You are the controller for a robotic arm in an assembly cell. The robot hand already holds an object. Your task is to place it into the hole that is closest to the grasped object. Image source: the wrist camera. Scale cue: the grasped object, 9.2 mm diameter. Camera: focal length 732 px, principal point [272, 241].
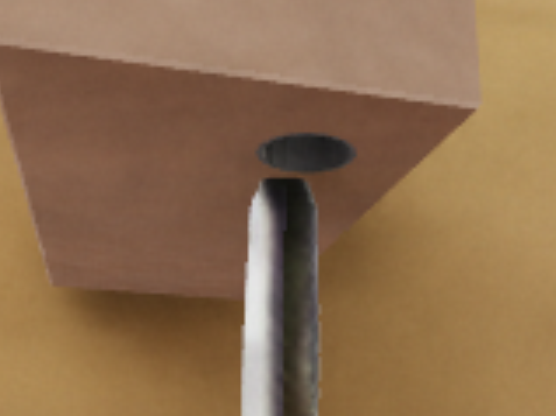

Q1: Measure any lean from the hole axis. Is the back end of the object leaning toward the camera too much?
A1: No

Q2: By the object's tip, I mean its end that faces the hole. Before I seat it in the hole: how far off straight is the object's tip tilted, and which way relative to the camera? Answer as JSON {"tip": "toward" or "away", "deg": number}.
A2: {"tip": "toward", "deg": 11}

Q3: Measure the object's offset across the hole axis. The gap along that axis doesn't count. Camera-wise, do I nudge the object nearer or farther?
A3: nearer

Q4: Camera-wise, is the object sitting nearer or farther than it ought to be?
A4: farther

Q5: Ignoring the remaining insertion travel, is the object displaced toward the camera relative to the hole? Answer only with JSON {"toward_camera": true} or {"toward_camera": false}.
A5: {"toward_camera": false}

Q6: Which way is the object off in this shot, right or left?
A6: It's off to the left.

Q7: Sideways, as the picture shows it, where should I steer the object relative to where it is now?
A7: Further right
